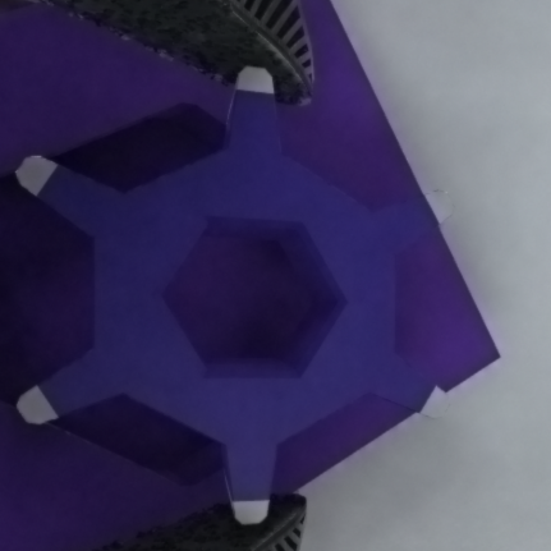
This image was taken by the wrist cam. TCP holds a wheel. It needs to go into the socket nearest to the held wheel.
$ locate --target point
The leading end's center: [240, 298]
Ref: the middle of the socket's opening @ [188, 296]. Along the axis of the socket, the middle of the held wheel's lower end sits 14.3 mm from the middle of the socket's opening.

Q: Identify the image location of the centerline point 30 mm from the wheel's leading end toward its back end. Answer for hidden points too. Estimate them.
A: [250, 298]
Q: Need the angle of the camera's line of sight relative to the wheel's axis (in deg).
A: 3 degrees
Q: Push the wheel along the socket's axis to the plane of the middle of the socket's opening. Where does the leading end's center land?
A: [217, 297]
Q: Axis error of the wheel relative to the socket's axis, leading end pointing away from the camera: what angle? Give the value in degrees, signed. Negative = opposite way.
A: 14
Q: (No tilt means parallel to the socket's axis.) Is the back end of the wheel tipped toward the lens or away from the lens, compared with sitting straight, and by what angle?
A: Toward the lens, 14°
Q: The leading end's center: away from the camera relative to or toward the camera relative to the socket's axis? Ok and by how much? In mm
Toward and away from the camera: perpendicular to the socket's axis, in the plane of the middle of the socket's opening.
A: away, 5.6 mm
